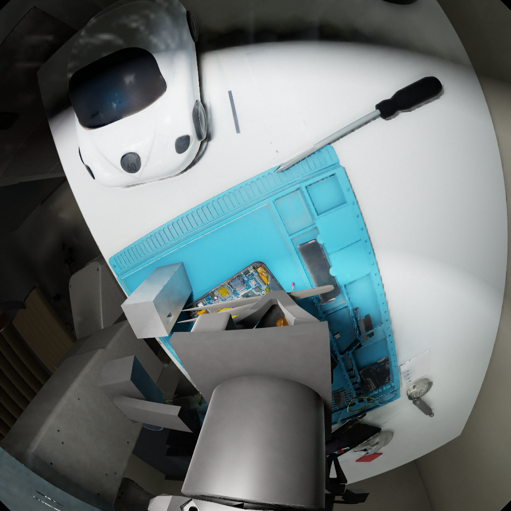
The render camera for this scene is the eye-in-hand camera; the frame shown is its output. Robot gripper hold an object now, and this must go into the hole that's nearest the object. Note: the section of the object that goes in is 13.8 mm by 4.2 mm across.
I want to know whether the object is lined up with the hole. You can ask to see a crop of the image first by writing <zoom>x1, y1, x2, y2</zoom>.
<zoom>140, 270, 250, 380</zoom>
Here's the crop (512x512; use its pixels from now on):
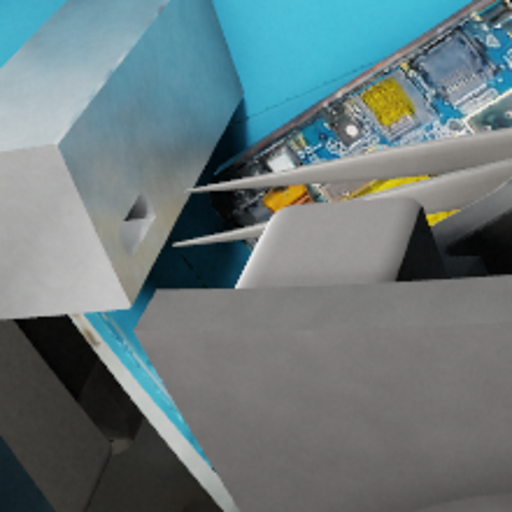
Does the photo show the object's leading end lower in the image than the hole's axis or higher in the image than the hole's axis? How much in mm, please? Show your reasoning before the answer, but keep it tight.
Leading end at (178, 217), hole at (137, 223)
Gap along the axis ≈ 11.4 mm
Pushed straight in, it lands at (126, 224)
Its miss has a component of 0.1 px toward the bottom of the picture
Scale that way ≈ 5.14 px/mm
Offset = 0.1 / 5.14 = 0.0 mm
Final answer: 0.0 mm
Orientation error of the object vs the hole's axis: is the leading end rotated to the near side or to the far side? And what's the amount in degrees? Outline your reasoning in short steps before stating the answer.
If it were straight, the object would be seen about 64° from end-on
It's seen about 65° from end-on
Its back end leans 65 - 64 = 1° to the far side, so its leading end points to the near side
Final answer: Near side, 1°
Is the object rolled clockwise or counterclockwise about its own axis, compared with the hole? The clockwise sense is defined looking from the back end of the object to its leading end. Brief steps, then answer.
Across its leading end, its midline runs from (172, 246) to (184, 190)
Matched to the hole, that would run from (168, 238) to (188, 198)
So it's rolled about 17° counterclockwise
Final answer: Counterclockwise
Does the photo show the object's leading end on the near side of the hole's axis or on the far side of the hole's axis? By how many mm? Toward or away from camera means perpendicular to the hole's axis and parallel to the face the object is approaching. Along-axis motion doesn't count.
Near side, 4.6 mm
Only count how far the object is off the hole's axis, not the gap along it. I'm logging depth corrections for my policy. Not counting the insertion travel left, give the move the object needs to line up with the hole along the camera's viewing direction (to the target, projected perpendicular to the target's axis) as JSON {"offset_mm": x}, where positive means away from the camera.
{"offset_mm": 4.6}
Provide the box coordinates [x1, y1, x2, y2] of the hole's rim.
[119, 190, 154, 257]
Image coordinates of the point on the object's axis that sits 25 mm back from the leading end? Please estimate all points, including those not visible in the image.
(300, 198)
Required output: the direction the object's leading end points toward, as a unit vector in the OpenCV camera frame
[-0.98, 0.21, 0.07]
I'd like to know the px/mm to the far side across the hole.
2.3
